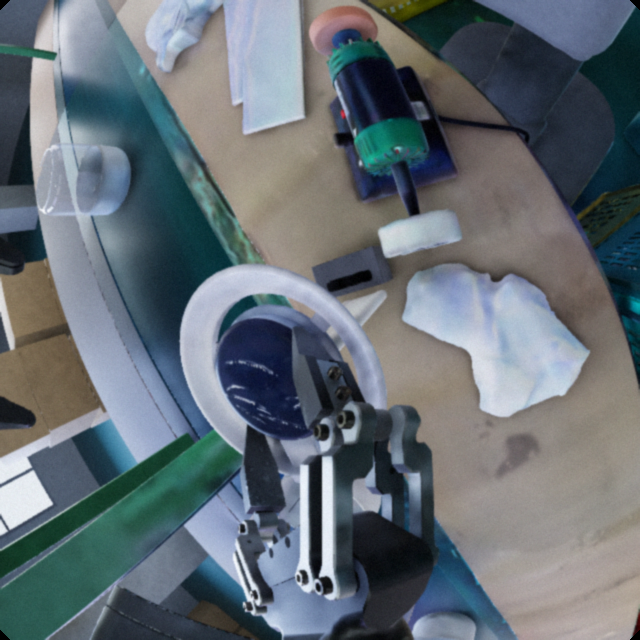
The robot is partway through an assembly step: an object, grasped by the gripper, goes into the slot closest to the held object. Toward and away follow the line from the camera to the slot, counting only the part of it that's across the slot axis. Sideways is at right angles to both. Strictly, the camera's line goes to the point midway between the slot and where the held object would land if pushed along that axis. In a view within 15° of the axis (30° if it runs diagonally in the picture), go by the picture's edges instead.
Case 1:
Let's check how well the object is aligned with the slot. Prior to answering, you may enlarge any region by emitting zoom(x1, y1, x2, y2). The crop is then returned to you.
zoom(260, 200, 430, 370)
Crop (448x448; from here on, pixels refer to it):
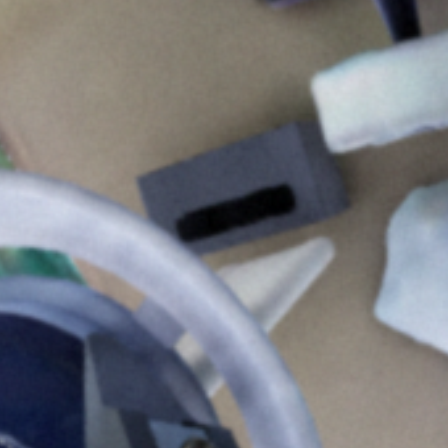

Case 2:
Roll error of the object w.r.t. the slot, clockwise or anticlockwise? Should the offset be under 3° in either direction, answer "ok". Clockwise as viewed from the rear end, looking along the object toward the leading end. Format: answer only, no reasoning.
ok

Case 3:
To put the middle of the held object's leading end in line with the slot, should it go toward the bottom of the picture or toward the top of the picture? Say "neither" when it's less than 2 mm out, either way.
Up

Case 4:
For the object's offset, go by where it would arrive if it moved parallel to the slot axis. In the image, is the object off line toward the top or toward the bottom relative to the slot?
Toward the bottom

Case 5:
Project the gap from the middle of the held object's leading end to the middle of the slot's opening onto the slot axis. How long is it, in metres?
Hard to tell from this far: probably 0.0000 to 0.0090 m. A closer look would settle it.

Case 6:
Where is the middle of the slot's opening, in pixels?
(234, 213)

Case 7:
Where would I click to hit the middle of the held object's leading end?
(275, 263)

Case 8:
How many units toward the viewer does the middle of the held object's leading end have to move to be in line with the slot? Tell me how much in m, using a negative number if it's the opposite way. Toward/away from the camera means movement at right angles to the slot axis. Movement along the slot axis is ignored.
-0.0083

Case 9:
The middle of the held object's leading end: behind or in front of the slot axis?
In front

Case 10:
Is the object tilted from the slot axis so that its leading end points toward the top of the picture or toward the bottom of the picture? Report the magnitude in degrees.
Up, 4°

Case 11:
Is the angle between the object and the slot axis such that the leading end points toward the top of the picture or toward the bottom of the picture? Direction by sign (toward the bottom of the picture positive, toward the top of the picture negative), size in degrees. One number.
-4

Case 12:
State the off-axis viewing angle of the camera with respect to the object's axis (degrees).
21°

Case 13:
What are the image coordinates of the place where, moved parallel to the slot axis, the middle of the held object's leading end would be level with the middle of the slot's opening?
(276, 263)

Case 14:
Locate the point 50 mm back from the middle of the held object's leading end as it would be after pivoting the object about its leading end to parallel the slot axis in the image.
(236, 286)

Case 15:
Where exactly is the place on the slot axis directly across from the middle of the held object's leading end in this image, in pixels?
(233, 214)
